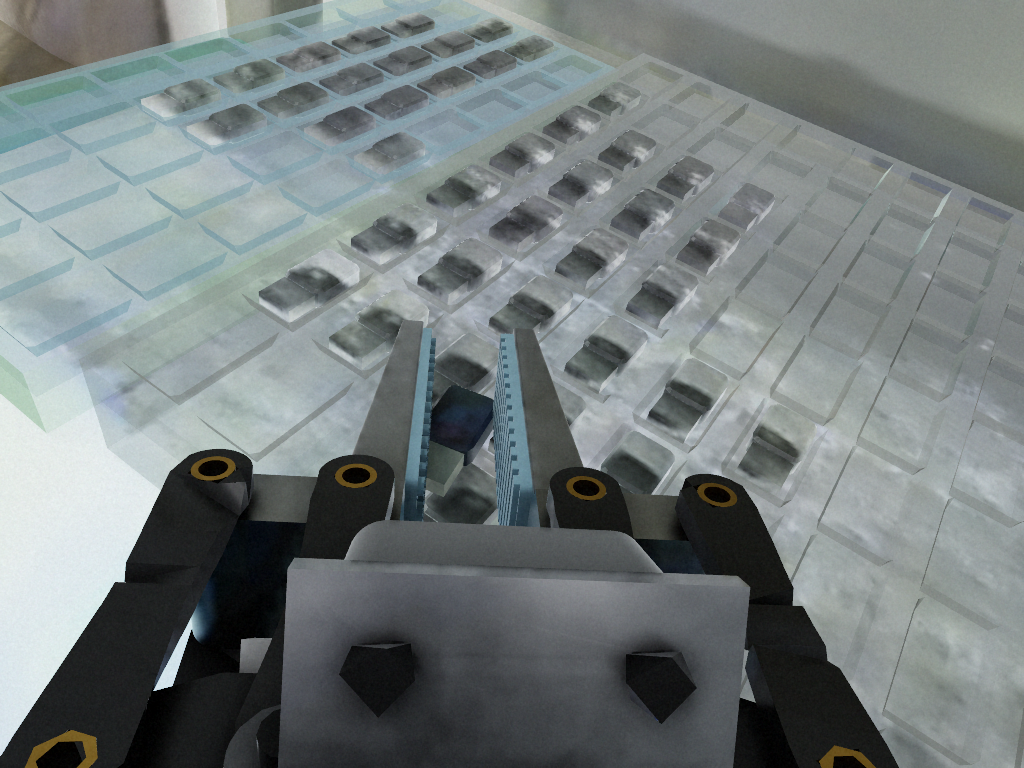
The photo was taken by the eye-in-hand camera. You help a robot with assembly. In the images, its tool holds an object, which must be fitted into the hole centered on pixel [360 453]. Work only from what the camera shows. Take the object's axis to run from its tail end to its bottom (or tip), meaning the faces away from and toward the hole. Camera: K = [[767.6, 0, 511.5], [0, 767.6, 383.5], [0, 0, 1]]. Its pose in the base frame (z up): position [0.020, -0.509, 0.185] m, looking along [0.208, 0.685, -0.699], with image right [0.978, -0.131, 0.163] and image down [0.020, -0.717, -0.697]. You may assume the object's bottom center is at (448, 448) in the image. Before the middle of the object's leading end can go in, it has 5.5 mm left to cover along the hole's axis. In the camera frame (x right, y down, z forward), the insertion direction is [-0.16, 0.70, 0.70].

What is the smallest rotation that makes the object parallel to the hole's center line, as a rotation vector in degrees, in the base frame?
[1, 4, 0]

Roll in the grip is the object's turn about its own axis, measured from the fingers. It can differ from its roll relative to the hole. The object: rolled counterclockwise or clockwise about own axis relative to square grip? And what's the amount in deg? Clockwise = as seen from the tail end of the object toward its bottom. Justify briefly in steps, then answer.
Across its bottom, its midline runs from (421, 437) to (475, 459)
Square in the fingers, that would run from (418, 446) to (478, 449)
So it's rolled about 25° clockwise
So: 25° clockwise

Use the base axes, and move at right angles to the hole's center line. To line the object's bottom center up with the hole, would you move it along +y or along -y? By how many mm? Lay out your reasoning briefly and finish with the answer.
Move right ≈ -20.8 mm, along [0.99, -0.11, 0.00]
Move farther from the camera ≈ 0.6 mm, along [0.11, 0.99, 0.00]
y: -20.8 × -0.11 + 0.6 × 0.99 = 2.9 mm
So: 2.9 mm +y

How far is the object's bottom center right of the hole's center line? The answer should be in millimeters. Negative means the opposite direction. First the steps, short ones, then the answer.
Bottom at (448, 448), hole at (360, 453)
Gap along the axis ≈ 5.5 mm
Pushed straight in, it lands at (446, 462)
Its miss has a component of 86.5 px right
Scale that way ≈ 4.15 px/mm
Offset = 86.5 / 4.15 = 20.8 mm
So: +20.8

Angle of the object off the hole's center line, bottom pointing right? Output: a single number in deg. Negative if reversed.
+4

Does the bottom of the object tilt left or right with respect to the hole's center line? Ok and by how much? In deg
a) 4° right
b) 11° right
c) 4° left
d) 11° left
a

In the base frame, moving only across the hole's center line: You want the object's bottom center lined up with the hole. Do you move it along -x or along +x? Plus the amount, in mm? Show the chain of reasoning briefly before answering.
Move right ≈ -20.8 mm, along [0.99, -0.11, 0.00]
Move farther from the camera ≈ 0.6 mm, along [0.11, 0.99, 0.00]
x: -20.8 × 0.99 + 0.6 × 0.11 = -20.5 mm
So: 20.5 mm -x

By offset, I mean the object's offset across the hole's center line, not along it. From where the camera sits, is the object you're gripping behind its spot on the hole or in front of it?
In front

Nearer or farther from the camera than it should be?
nearer

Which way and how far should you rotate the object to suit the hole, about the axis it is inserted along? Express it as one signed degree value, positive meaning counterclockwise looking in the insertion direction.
-11°

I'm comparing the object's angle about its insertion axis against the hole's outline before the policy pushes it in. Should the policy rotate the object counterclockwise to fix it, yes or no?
No.

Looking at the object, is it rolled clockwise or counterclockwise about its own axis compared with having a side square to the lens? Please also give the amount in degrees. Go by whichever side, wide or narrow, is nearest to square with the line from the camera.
24° clockwise

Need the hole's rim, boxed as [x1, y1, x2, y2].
[277, 395, 436, 520]

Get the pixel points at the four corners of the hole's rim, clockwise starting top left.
(277, 474), (377, 395), (436, 433), (340, 520)

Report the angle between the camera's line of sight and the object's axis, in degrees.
41

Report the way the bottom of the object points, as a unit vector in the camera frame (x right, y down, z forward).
[-0.10, 0.71, 0.69]

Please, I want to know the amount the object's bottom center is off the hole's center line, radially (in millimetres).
20.9
